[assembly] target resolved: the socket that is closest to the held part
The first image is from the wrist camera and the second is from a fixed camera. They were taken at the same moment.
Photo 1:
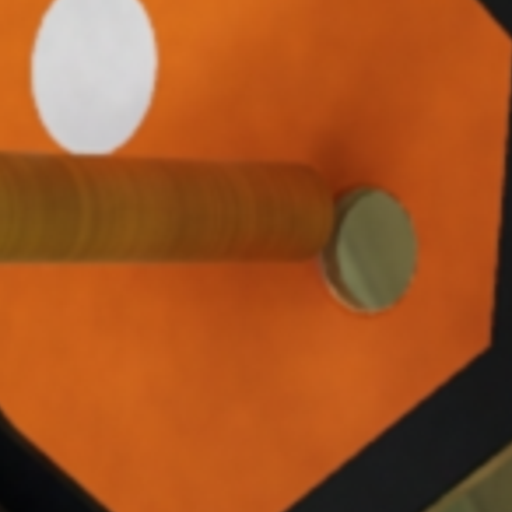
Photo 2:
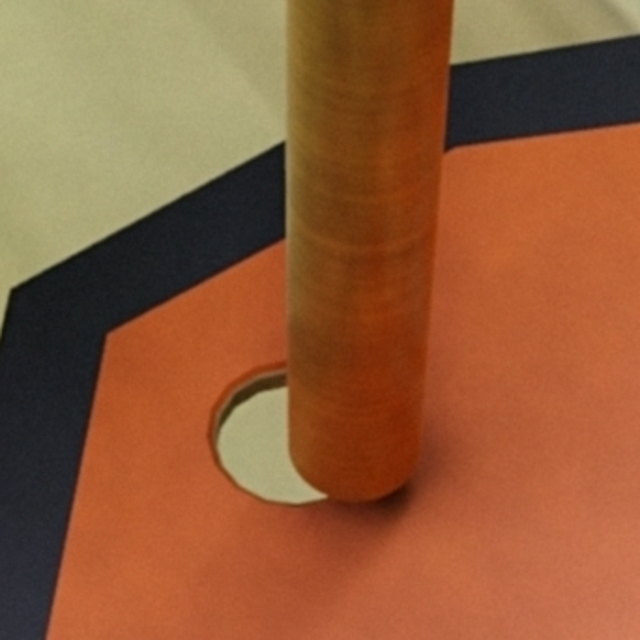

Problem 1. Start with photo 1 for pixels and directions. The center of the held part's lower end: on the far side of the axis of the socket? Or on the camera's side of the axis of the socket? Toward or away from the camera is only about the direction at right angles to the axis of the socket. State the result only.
far side
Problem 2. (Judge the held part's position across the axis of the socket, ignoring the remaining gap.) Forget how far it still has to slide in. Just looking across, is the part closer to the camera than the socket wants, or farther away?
farther away
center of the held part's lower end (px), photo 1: (307, 212)
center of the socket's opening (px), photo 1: (364, 251)
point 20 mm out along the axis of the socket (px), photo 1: (186, 250)
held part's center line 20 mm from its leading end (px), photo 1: (128, 209)
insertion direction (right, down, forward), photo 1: [0.77, 0.04, 0.63]
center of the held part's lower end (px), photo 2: (353, 456)
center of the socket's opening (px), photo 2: (292, 432)
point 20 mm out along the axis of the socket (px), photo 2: (295, 254)
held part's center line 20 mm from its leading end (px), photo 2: (359, 276)
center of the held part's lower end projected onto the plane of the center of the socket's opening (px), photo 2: (352, 475)
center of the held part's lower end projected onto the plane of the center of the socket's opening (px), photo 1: (327, 213)
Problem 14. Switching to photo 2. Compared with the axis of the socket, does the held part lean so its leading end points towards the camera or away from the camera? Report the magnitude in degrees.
0°
